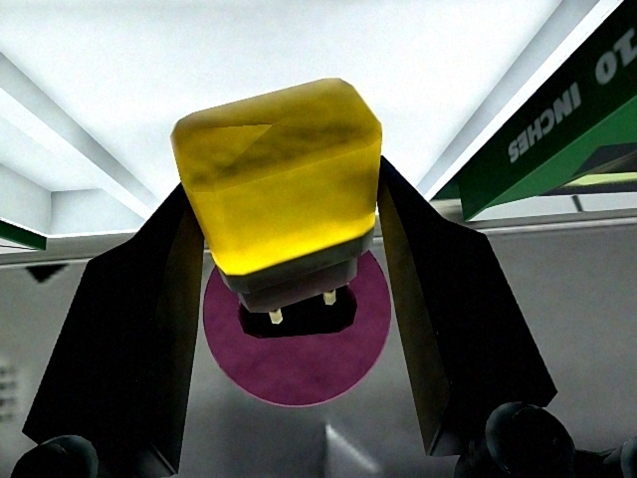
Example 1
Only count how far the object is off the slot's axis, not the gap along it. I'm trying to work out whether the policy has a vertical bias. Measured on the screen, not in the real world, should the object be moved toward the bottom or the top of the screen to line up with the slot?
Top
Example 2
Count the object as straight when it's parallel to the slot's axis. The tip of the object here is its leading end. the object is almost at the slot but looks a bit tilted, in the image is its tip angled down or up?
its tip is angled down.
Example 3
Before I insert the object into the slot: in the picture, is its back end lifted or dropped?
Lifted
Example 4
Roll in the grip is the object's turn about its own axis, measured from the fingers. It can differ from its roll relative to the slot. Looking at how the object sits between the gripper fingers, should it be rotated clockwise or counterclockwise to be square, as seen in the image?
Clockwise
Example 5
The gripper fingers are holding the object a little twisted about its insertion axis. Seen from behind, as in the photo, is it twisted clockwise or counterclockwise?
Counterclockwise
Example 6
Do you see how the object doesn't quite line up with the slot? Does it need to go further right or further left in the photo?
It needs to go further left.
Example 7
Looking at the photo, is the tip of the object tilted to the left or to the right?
To the right.
